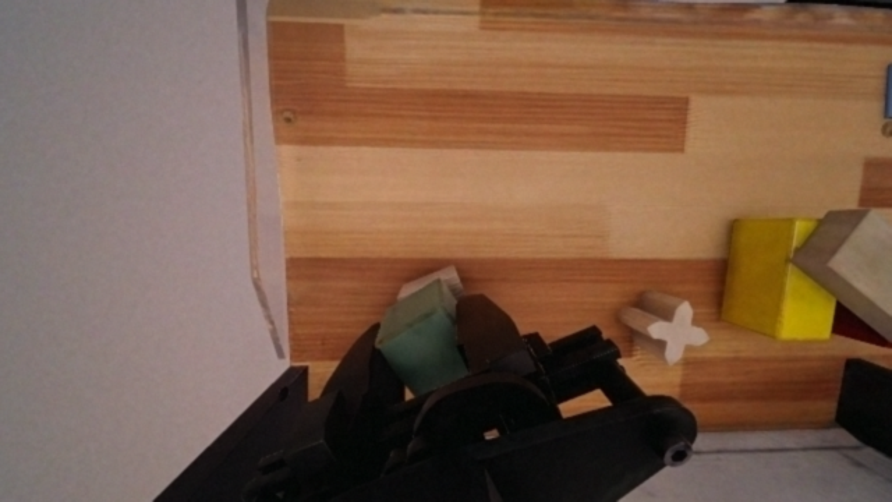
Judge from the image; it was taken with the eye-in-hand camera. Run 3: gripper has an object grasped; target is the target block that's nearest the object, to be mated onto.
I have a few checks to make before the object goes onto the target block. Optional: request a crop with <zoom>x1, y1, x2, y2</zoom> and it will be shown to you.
<zoom>350, 220, 520, 390</zoom>
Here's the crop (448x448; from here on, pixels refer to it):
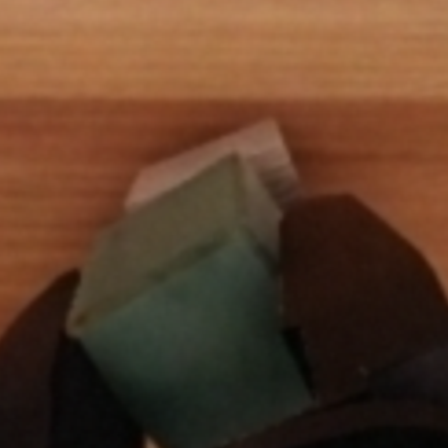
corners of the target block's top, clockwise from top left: (120, 204), (283, 139), (343, 291), (184, 354)
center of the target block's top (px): (233, 248)
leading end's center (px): (213, 258)
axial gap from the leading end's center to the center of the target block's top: 3.1 mm
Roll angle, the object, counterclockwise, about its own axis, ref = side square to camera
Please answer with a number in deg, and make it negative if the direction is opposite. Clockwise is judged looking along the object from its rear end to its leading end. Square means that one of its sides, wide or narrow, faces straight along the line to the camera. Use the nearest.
33
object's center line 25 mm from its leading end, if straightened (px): (210, 318)
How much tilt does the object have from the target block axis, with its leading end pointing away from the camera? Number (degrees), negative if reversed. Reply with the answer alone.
-9
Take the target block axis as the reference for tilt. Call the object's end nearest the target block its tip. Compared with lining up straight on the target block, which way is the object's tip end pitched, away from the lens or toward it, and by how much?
Toward the lens, 9°
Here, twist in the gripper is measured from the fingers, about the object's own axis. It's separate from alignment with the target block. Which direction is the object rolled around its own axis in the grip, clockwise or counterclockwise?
counterclockwise
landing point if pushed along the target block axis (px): (213, 252)
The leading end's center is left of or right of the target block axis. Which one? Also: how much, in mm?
left, 3.5 mm
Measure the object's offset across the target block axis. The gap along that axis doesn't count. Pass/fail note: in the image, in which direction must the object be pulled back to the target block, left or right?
Right
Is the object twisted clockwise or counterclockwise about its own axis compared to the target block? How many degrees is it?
counterclockwise, 11 degrees
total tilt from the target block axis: 9 degrees
